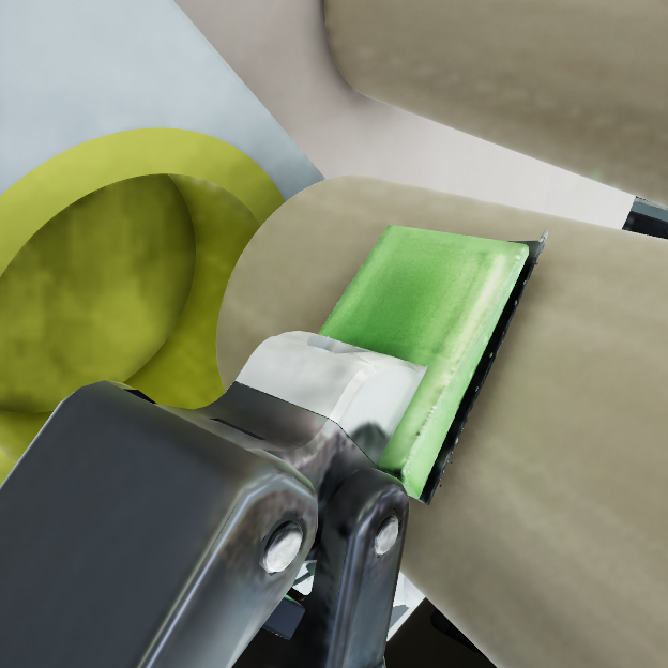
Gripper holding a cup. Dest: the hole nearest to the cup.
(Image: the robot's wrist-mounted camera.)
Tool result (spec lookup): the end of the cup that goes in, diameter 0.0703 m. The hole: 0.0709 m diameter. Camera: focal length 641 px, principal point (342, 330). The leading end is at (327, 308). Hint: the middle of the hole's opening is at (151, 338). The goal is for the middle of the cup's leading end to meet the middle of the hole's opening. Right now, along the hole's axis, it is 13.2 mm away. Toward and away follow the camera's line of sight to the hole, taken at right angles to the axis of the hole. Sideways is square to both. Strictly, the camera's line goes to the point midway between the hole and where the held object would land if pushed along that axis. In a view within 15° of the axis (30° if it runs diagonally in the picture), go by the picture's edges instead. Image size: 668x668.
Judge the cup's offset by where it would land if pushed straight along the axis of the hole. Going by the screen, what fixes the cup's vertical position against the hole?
Bring it lower

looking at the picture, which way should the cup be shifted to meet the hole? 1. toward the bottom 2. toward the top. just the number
1

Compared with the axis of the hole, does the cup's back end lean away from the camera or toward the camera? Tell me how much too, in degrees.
Toward, 6°

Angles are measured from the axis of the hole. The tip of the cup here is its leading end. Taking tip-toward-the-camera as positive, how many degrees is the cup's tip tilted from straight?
-6 degrees

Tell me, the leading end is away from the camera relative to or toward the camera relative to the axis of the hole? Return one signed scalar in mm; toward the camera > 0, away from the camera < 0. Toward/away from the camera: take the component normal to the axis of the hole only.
-31

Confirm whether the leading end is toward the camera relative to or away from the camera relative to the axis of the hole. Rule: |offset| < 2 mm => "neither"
Away
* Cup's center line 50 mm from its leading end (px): (495, 398)
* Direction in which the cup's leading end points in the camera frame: [-0.67, -0.37, 0.64]
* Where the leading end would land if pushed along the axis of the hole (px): (290, 288)
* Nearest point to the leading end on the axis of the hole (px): (187, 365)
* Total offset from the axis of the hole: 41 mm
